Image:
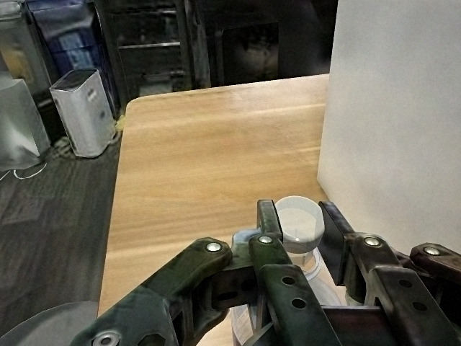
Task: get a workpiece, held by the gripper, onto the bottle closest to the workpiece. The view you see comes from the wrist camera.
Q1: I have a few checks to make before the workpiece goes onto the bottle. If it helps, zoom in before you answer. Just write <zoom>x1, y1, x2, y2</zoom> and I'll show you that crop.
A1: <zoom>240, 180, 340, 280</zoom>
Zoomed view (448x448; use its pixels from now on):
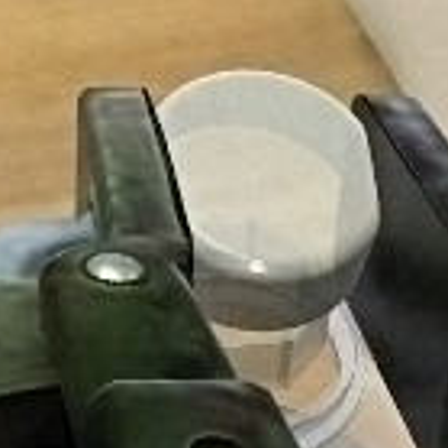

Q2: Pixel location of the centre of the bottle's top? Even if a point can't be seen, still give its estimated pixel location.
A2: (237, 277)

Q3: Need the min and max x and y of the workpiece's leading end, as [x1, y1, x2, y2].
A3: [127, 125, 367, 331]

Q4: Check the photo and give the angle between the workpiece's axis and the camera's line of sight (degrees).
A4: 34°

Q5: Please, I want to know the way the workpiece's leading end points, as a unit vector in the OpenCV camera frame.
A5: [-0.02, 0.66, 0.75]

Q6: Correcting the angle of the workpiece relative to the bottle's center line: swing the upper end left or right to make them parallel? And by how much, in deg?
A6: left, 6°

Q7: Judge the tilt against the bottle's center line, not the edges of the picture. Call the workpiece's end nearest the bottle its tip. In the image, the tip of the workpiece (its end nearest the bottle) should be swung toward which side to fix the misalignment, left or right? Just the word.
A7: right

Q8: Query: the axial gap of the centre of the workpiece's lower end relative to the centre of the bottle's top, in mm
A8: 8.0 mm

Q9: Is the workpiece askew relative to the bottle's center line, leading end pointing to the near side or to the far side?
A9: far side

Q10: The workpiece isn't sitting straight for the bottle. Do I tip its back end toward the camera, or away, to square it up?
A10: Away

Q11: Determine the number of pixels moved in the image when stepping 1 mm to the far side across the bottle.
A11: 6.8

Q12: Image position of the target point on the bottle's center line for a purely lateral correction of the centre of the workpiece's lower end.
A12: (241, 224)

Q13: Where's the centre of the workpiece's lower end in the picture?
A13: (246, 223)

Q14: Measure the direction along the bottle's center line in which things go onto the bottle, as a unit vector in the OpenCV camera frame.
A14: [0.05, 0.81, 0.59]
